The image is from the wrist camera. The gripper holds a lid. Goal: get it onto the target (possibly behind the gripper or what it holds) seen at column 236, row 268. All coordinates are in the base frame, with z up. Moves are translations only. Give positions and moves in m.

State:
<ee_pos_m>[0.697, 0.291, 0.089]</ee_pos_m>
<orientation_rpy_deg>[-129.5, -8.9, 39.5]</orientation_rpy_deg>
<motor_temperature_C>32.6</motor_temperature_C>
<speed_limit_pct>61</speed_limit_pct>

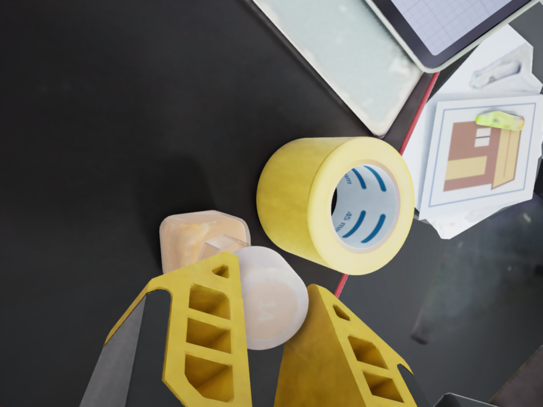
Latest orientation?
[-129.5, -8.9, 39.5]
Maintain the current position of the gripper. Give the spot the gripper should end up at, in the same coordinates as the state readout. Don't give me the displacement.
[0.697, 0.291, 0.089]
